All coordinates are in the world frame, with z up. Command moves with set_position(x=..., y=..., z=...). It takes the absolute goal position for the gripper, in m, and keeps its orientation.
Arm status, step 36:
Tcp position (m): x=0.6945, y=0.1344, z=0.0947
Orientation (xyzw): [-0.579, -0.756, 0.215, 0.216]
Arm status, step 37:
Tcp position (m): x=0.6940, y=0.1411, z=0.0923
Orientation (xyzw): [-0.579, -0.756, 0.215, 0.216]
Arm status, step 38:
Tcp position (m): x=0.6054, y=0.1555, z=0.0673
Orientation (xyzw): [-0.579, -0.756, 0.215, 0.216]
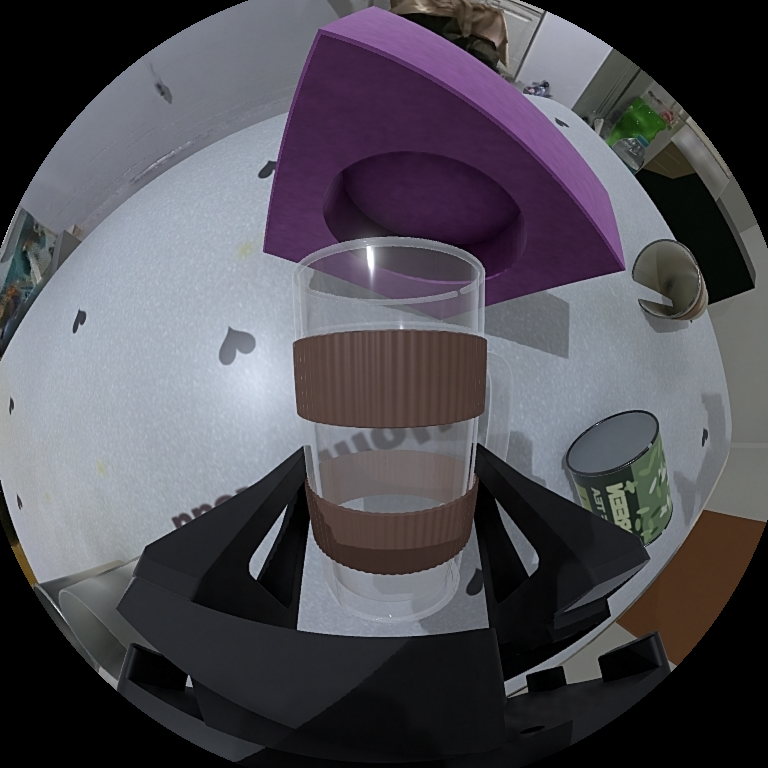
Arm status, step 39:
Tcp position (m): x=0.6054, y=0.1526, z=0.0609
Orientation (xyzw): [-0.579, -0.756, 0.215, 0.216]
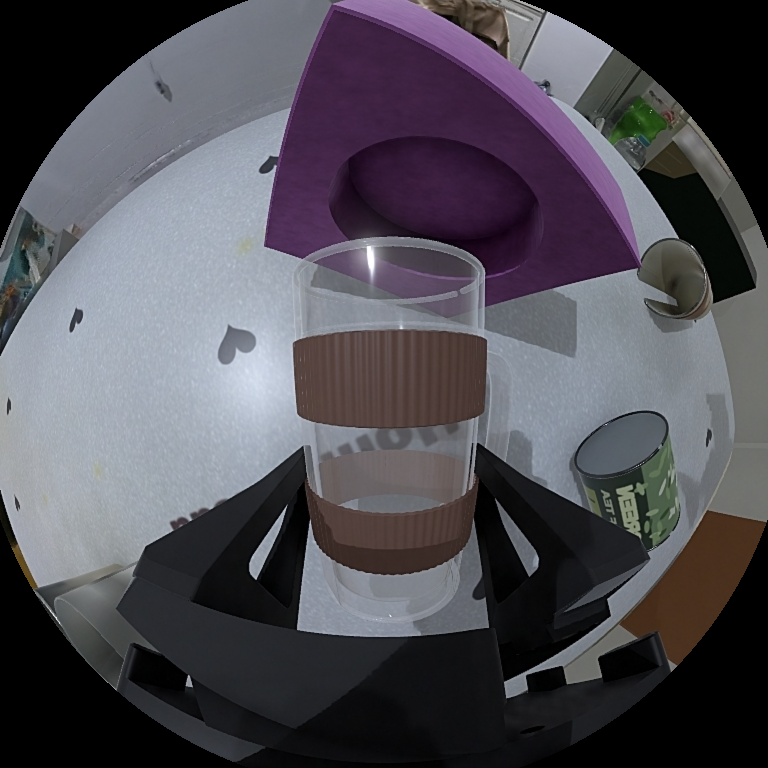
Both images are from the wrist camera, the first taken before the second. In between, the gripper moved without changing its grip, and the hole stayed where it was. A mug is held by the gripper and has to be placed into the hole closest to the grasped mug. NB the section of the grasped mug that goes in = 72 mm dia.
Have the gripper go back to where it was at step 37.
set_position(x=0.6940, y=0.1411, z=0.0923)
